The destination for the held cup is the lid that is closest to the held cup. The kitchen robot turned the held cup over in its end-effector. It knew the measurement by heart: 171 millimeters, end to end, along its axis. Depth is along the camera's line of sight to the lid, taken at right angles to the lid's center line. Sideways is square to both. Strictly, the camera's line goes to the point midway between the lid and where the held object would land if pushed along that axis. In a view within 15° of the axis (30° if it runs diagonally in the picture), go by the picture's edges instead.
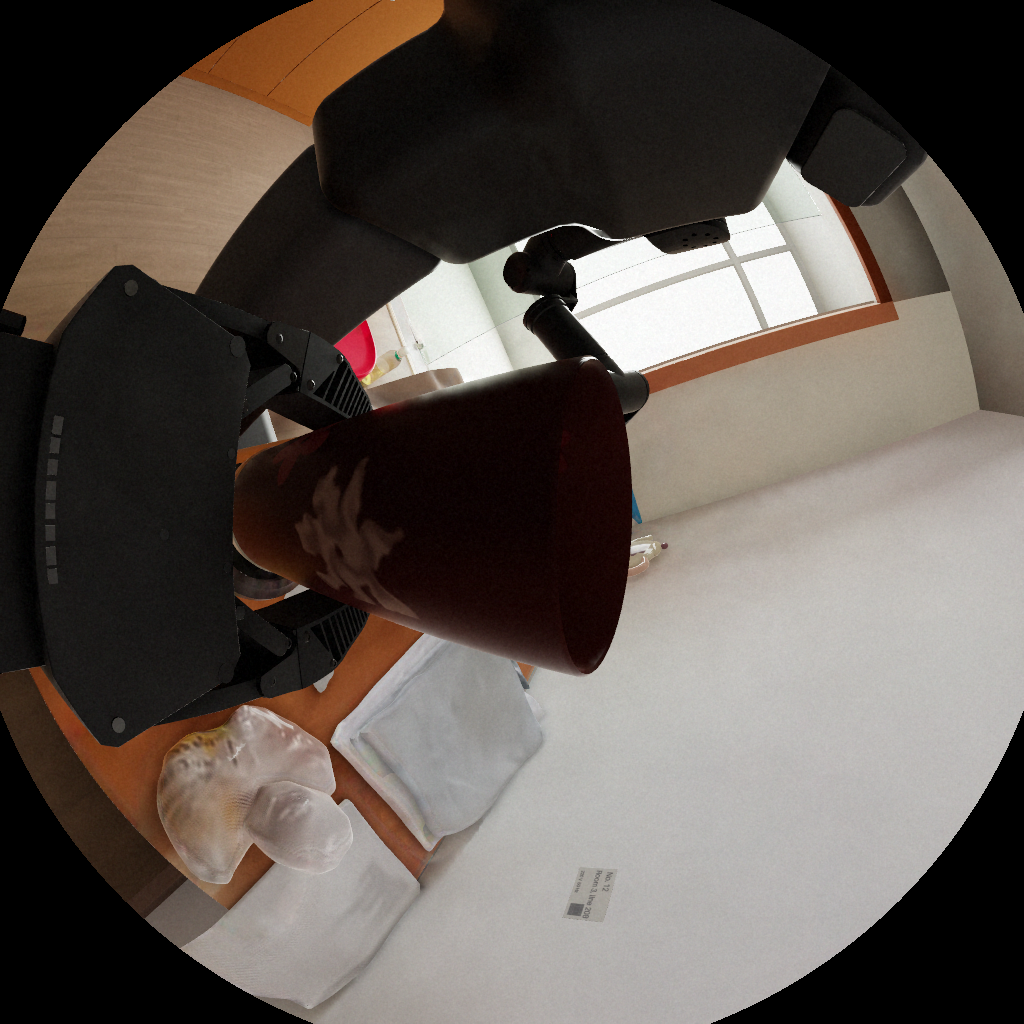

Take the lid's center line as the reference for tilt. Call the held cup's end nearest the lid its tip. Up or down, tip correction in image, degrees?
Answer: Down 15°
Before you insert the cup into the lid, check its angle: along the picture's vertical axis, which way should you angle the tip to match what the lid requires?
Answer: Down
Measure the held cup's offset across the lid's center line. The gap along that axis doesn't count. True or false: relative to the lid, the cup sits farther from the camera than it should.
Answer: False
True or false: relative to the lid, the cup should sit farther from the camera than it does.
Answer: True
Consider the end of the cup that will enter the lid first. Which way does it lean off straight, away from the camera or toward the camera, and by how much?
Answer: Away from the camera, 8°
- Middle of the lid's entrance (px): [264, 525]
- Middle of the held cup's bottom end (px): [276, 509]
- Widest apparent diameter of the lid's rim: 110 px
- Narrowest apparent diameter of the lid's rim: 90 px
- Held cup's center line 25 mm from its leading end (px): [298, 509]
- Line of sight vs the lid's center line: 29°
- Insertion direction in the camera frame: [-0.86, 0.28, 0.43]
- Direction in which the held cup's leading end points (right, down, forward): [-0.89, -0.02, 0.45]
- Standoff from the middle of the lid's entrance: 38.9 mm
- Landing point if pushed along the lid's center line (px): [249, 527]
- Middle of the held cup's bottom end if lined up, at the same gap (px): [292, 507]
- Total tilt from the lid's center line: 17°
